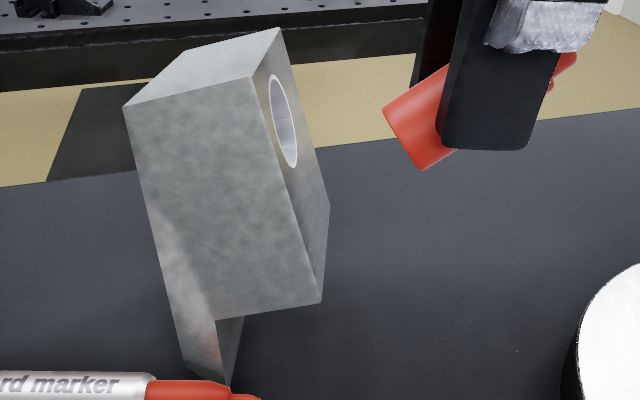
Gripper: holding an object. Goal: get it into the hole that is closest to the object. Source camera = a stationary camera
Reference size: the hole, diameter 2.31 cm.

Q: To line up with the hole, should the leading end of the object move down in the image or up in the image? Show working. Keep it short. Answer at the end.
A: Leading end at (400, 140), hole at (283, 121)
Gap along the axis ≈ 29.9 mm
Pushed straight in, it lands at (287, 163)
Its miss has a component of 42.2 px down in the image
Scale that way ≈ 3.78 px/mm
Offset = 42.2 / 3.78 = 11.2 mm
Final answer: up
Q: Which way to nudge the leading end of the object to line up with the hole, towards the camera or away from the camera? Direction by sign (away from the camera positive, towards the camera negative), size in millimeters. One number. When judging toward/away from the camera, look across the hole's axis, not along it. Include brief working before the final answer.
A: Leading end at (400, 140), hole at (283, 121)
Gap along the axis ≈ 29.9 mm
Pushed straight in, it lands at (287, 163)
Its miss has a component of 5.5 px towards the camera
Scale that way ≈ 0.78 px/mm
Offset = 5.5 / 0.78 = 7.1 mm
Final answer: 7.1
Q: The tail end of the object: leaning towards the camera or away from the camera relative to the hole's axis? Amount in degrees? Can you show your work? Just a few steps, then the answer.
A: If it were straight, the object would be seen about 89° from end-on
It's seen about 87° from end-on
Its tail end leans 89 - 87 = 2° towards the camera, so its leading end points away from the camera
Final answer: towards, 2 degrees
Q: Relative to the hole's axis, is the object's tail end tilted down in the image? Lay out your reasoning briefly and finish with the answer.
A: Leading end at (400, 140)
10 mm back along its center line: (435, 118)
If it were straight, that would be at (440, 131)
The difference has a component of 14.5 px up in the image
At about 4.03 px/mm, that's 14.5 / 4.03 = 3.6 mm
Its tail end leans asin(3.6 / 10) = 21° that way, so its leading end points down in the image
Final answer: no
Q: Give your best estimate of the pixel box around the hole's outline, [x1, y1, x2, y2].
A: [270, 79, 295, 163]
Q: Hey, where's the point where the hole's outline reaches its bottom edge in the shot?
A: (293, 163)
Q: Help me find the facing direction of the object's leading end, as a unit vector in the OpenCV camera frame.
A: [-0.82, 0.52, 0.23]
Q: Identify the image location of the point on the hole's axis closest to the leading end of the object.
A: (392, 97)
